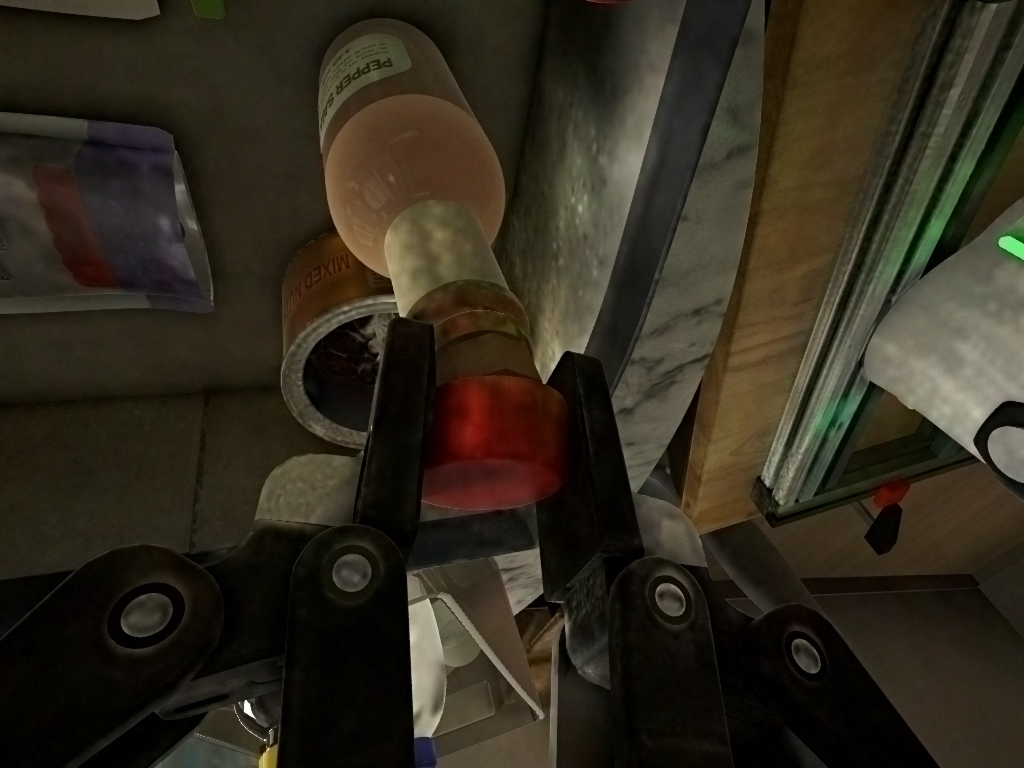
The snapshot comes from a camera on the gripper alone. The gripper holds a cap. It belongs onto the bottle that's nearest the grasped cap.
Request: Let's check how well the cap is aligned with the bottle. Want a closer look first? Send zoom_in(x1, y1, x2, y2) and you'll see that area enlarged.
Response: zoom_in(340, 240, 660, 560)
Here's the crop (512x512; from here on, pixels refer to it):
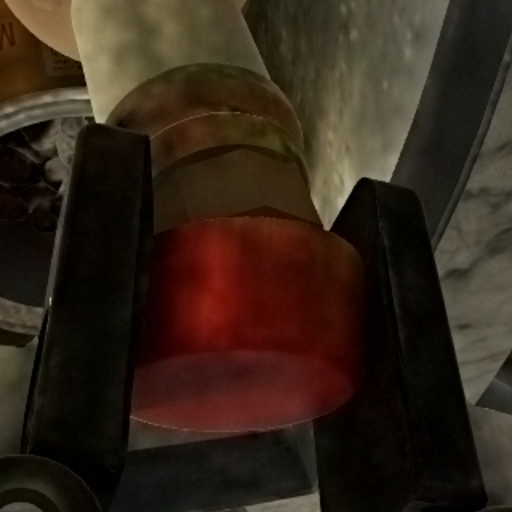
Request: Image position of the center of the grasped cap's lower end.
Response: [239, 276]
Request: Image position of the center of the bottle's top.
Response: [246, 274]
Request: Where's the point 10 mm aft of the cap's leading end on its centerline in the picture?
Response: [240, 364]
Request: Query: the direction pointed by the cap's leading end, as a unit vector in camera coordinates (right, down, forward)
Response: [-0.03, -0.85, 0.52]
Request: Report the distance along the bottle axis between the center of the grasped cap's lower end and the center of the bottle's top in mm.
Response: 5 mm
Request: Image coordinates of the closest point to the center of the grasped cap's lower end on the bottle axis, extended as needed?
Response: [257, 308]
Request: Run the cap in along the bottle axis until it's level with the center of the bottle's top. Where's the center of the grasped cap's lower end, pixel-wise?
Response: [228, 242]
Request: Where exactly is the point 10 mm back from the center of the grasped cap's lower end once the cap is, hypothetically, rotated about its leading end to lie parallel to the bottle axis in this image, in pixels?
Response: [263, 349]
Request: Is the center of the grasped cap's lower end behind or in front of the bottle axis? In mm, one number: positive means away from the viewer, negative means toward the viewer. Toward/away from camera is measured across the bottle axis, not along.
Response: -6
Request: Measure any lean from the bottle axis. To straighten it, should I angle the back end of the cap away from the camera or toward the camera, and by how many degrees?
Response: Toward the camera, 11 degrees
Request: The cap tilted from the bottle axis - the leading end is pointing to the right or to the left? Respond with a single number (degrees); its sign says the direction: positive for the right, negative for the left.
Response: +16
